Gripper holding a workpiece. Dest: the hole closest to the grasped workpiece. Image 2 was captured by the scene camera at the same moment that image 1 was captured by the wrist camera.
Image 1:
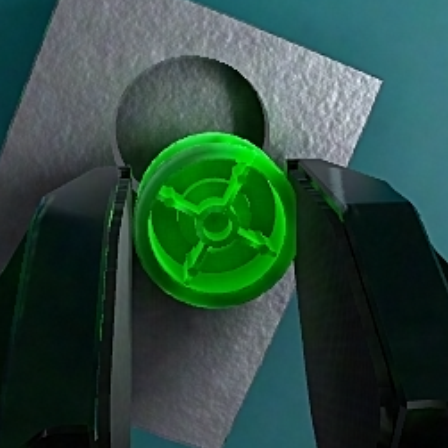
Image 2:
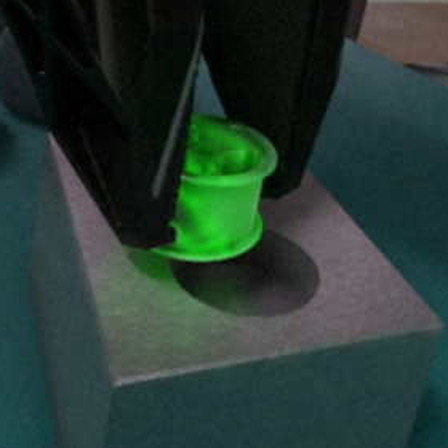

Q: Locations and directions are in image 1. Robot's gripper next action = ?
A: Move the workpiece 2.9 mm to the left and 9.3 mm toward the top of the picture. Then guide it straight in.
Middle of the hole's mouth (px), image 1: (190, 135)
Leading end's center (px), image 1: (212, 208)
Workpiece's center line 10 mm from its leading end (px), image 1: (216, 223)
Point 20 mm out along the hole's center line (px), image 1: (190, 157)
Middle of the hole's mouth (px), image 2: (246, 265)
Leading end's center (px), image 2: (193, 219)
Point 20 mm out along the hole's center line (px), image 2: (273, 140)
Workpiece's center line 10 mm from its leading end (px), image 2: (204, 159)
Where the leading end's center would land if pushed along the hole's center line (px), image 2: (189, 239)
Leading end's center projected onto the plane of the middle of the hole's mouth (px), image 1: (211, 203)
